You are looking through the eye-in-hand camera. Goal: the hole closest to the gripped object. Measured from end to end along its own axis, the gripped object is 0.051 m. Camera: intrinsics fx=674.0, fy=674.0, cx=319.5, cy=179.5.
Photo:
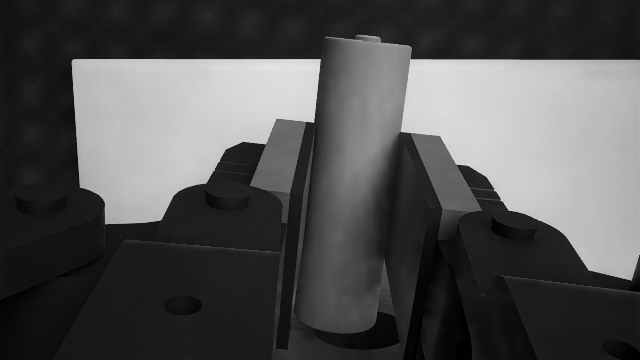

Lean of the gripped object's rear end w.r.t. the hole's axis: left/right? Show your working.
Leading end at (334, 318)
50 mm back along its center line: (367, 41)
If it were straight, that would be at (334, 39)
The difference has a component of 33.6 px right
At about 5.93 px/mm, that's 33.6 / 5.93 = 5.7 mm
Its rear end leans asin(5.7 / 50) = 7° that way, so its leading end points left
=> right
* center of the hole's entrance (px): (361, 328)
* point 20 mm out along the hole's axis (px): (361, 221)
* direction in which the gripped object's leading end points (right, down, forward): [-0.11, 0.97, 0.20]
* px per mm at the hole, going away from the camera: 2.2
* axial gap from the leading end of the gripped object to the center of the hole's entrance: 1.6 mm
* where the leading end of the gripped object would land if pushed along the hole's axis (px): (334, 326)
